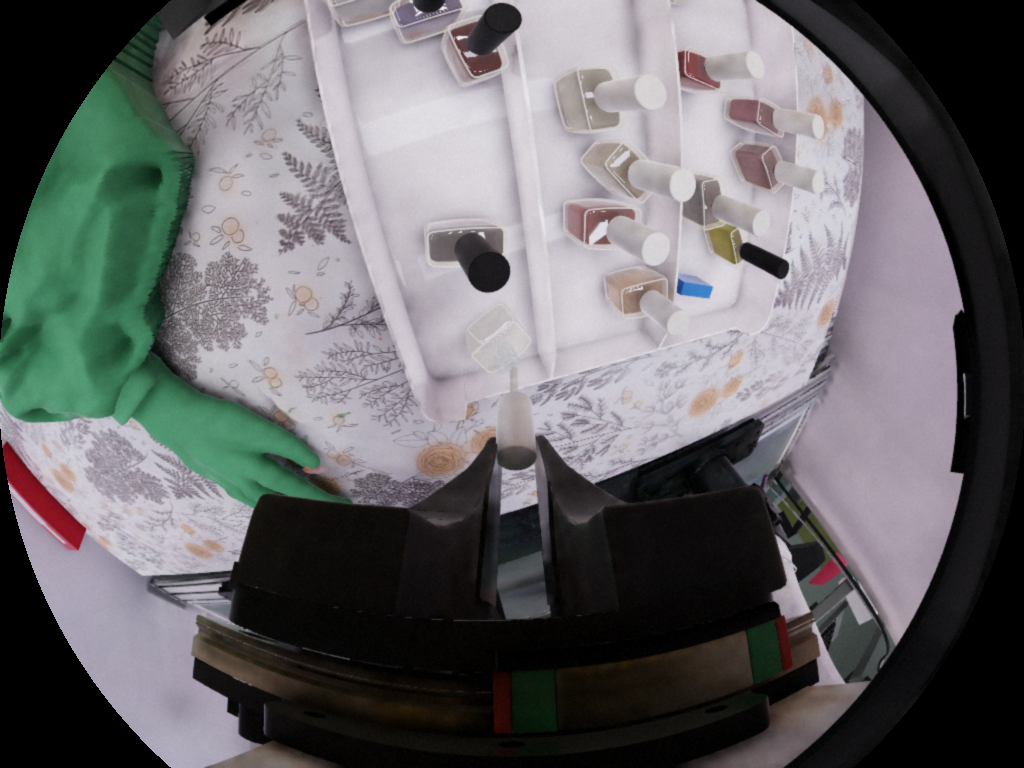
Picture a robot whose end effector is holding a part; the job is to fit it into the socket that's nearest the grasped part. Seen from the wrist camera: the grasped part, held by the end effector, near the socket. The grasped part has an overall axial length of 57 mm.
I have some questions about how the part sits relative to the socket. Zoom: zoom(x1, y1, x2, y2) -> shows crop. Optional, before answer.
zoom(470, 330, 570, 430)
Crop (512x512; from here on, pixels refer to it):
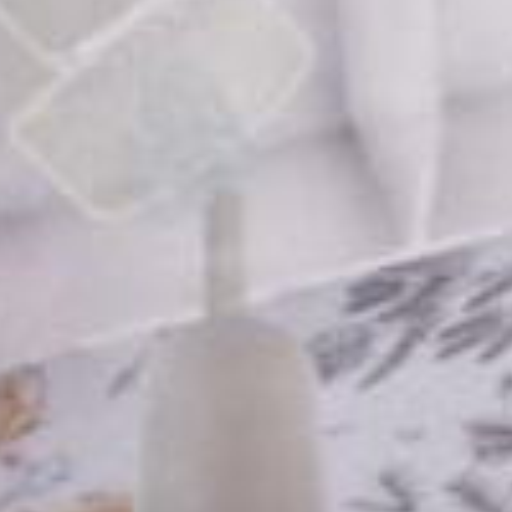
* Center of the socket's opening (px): (203, 183)
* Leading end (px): (223, 192)
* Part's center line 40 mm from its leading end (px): (231, 492)
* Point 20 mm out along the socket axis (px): (258, 308)
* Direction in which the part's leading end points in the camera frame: [-0.01, -0.63, 0.77]
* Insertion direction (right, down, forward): [-0.25, -0.59, 0.77]
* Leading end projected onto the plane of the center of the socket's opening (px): (218, 183)
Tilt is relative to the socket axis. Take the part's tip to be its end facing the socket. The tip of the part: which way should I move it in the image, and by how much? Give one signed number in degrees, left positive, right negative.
13°
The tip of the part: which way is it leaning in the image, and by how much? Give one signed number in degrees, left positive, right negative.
-13°
